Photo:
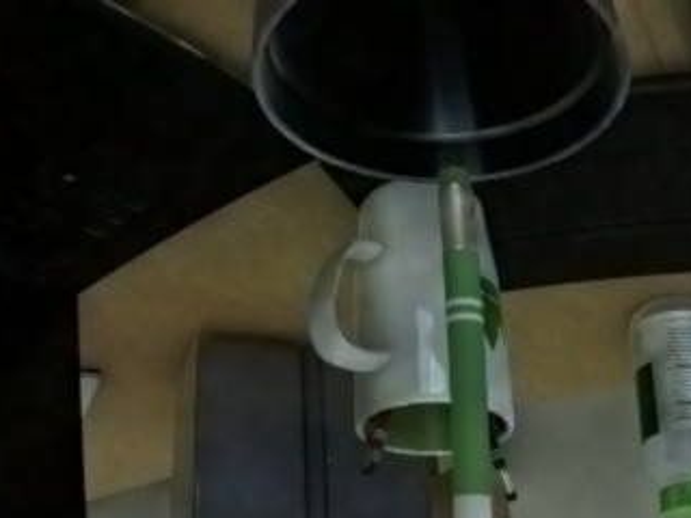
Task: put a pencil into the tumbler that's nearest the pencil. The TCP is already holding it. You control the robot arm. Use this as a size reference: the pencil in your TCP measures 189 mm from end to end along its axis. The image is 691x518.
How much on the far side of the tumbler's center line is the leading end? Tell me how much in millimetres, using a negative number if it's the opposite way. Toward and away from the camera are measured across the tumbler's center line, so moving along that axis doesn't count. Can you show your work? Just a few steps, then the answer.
Leading end at [453, 171], tumbler at [442, 82]
Gap along the axis ≈ 28.0 mm
Pushed straight in, it lands at [442, 77]
Its miss has a component of 4.6 px to the near side
Scale that way ≈ 2.99 px/mm
Offset = 4.6 / 2.99 = 1.5 mm
Answer: -1.5
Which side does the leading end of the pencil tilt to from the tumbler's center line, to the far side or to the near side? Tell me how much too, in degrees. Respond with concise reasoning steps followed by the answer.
Leading end at [453, 171]
50 mm back along its center line: [468, 402]
If it were straight, that would be at [472, 388]
The difference has a component of 18.0 px to the far side
At about 2.12 px/mm, that's 18.0 / 2.12 = 8.5 mm
Its tail end leans asin(8.5 / 50) = 10° that way, so its leading end points to the near side
Answer: Near side, 10°
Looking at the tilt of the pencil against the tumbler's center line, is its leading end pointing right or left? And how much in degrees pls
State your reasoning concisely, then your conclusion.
Leading end at [453, 171]
50 mm back along its center line: [468, 402]
If it were straight, that would be at [472, 388]
The difference has a component of 4.2 px left
At about 5.54 px/mm, that's 4.2 / 5.54 = 0.8 mm
Its tail end leans asin(0.8 / 50) = 1° that way, so its leading end points right
Answer: Right, 1°
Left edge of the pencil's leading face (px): [438, 171]
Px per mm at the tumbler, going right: 4.8
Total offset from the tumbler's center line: 1.5 mm
